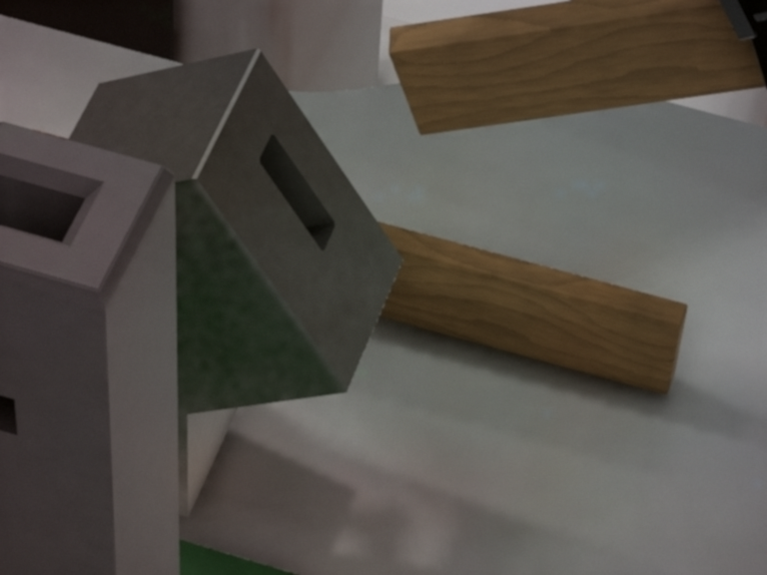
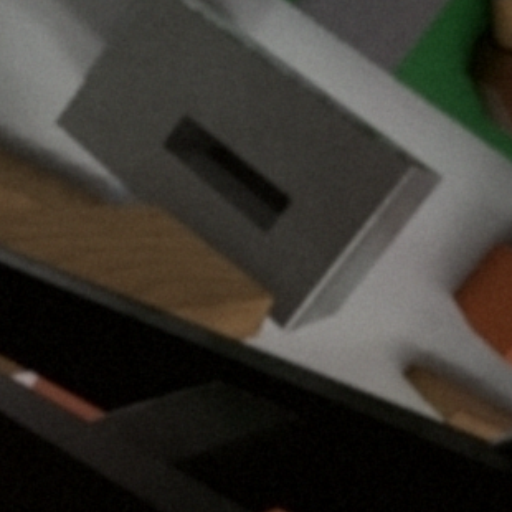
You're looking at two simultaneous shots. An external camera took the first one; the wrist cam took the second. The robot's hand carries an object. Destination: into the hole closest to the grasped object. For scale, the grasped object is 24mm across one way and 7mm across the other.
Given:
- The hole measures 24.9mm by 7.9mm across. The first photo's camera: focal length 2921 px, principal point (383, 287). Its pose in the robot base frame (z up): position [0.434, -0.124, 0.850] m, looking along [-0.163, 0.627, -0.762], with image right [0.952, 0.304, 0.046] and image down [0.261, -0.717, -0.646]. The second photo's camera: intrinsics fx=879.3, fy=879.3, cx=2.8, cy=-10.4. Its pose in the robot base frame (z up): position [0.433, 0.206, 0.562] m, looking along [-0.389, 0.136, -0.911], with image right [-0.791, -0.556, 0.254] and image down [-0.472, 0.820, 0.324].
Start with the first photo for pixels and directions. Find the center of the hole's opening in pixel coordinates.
(297, 192)
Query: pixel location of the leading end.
(404, 82)
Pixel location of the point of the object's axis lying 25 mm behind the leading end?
(537, 62)
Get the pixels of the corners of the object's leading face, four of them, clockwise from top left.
(388, 25), (420, 109), (419, 137), (387, 54)
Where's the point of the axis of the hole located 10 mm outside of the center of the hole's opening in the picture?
(340, 185)
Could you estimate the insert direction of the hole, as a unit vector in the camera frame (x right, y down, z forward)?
[-0.82, 0.13, 0.55]
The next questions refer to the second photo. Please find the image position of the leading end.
(205, 268)
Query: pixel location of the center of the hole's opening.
(224, 171)
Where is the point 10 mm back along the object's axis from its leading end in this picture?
(157, 271)
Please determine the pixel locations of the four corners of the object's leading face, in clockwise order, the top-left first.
(158, 204), (277, 296), (258, 341), (143, 244)
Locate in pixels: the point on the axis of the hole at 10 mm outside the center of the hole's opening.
(205, 168)
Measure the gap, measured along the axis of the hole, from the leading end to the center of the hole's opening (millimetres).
30.1
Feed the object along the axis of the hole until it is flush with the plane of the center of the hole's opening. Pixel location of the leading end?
(263, 261)
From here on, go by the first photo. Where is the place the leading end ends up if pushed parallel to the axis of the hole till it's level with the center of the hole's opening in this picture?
(273, 109)
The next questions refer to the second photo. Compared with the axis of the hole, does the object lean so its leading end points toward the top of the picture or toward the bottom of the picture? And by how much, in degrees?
1.9 deg up
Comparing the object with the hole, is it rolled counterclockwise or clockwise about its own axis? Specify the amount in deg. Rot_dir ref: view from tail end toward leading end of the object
10.3 deg counterclockwise
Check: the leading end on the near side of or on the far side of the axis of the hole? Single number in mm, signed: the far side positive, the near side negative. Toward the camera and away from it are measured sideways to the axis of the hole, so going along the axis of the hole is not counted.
-6.6
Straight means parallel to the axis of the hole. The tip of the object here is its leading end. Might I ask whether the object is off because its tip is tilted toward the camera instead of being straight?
Yes
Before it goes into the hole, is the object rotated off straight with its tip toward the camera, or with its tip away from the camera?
It's rotated with its tip toward the camera.
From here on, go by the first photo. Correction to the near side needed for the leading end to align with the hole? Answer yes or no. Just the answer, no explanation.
no
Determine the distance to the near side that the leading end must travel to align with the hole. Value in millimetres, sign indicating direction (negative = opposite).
-2.7
